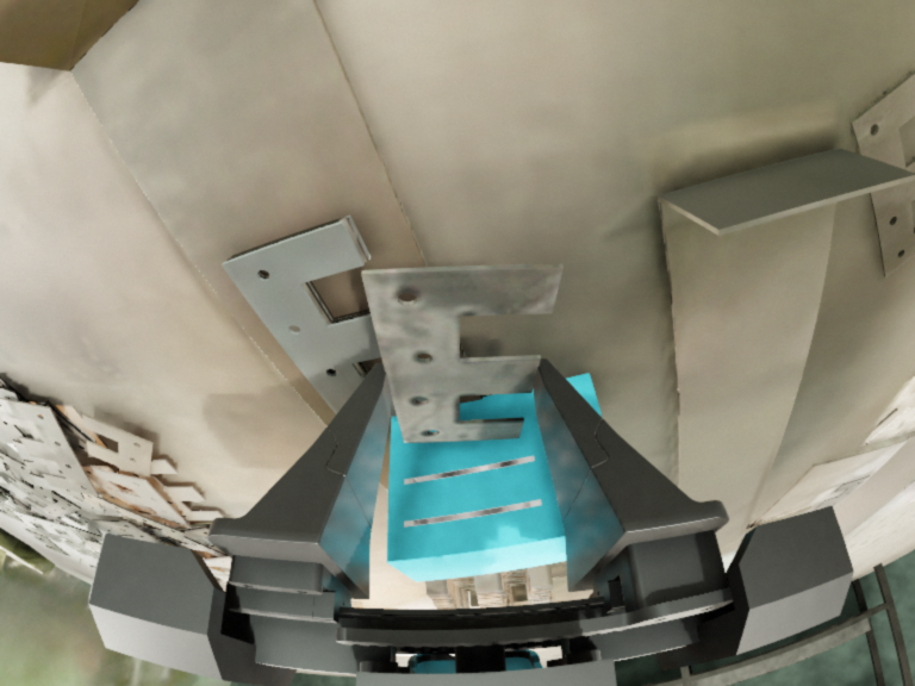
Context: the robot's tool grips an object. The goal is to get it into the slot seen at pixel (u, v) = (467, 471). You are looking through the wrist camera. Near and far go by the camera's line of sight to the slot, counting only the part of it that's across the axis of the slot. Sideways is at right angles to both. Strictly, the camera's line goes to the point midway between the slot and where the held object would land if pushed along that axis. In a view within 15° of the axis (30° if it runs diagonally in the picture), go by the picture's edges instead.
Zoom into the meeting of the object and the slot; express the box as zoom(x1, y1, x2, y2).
zoom(230, 200, 580, 550)
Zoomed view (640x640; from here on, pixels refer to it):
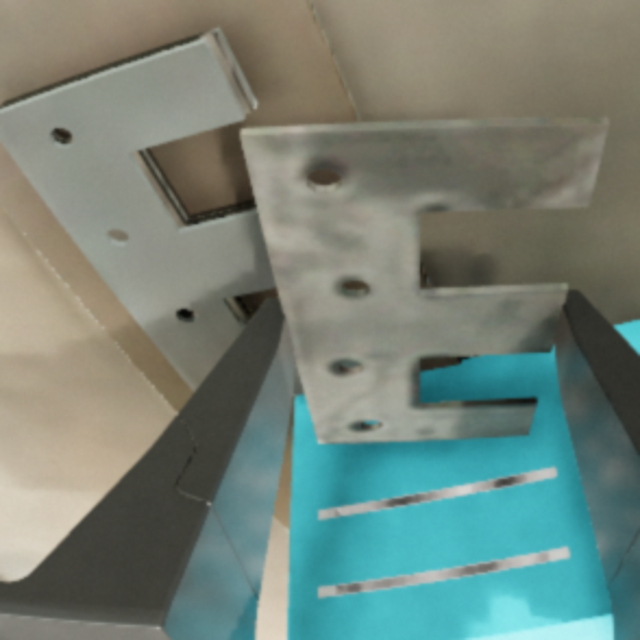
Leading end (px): [423, 438]
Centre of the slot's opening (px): [434, 495]
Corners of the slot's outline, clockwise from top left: [335, 508], [537, 471], [538, 479], [335, 516]
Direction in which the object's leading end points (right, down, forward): [0.00, 0.57, 0.82]
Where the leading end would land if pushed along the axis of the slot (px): [436, 460]
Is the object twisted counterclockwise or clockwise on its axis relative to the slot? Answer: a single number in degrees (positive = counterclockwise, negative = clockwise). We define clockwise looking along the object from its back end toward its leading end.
-2
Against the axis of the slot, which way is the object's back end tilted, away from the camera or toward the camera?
Toward
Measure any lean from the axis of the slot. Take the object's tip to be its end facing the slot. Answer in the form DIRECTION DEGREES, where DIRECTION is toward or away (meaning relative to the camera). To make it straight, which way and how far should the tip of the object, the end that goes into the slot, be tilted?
toward 14
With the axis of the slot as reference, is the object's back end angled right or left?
Right
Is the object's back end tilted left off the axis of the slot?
No
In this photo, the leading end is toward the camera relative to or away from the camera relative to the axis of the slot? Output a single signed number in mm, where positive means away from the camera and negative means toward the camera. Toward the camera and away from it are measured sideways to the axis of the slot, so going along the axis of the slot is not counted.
+8
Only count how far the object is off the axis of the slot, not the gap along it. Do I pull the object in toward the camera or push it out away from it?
Pull it in toward the camera, 8 mm.
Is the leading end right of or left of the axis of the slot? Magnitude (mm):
5 mm right
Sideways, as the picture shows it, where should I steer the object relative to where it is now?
Further left
